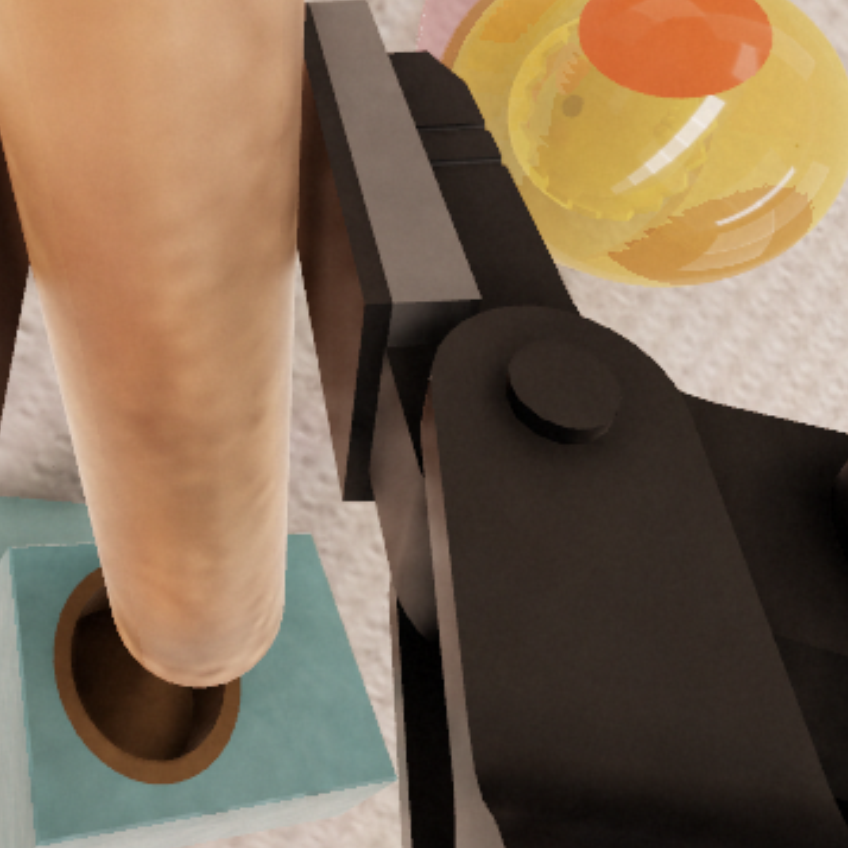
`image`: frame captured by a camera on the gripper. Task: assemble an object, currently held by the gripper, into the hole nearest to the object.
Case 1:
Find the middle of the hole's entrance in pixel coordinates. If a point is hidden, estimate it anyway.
(149, 661)

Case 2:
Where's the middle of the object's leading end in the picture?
(196, 591)

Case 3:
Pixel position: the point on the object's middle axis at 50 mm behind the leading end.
(177, 397)

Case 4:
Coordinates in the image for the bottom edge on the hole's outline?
(150, 760)

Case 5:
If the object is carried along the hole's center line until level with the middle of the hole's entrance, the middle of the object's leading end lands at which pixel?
(150, 644)

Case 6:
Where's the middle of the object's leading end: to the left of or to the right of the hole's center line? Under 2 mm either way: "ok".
ok

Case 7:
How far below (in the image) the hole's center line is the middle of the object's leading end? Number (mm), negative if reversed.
-2.6

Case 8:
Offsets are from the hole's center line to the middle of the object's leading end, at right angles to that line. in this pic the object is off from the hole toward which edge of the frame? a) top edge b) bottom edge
a

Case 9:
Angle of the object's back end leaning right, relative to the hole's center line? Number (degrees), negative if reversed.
-26

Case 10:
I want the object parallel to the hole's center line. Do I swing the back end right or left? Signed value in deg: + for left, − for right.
-26
